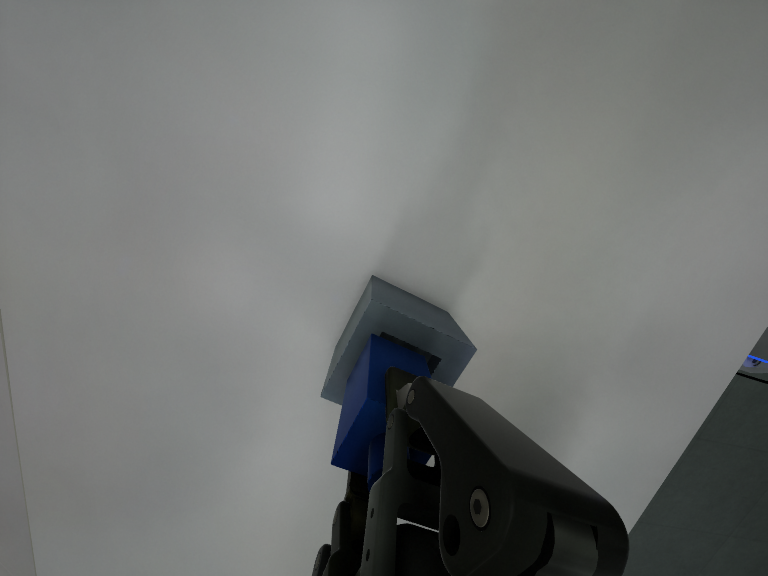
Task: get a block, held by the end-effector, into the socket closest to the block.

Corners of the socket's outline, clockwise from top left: x=382, y=331, x=442, y=358, x=410, y=410, x=352, y=386
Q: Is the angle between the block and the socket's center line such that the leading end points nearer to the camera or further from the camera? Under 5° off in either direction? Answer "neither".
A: neither
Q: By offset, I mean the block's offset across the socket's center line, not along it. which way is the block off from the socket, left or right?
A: left
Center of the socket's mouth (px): x=396, y=372
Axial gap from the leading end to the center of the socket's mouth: 0.7 mm
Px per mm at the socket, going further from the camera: 1.1
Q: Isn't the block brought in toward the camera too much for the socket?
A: Yes
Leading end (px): x=385, y=368
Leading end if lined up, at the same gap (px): x=396, y=373
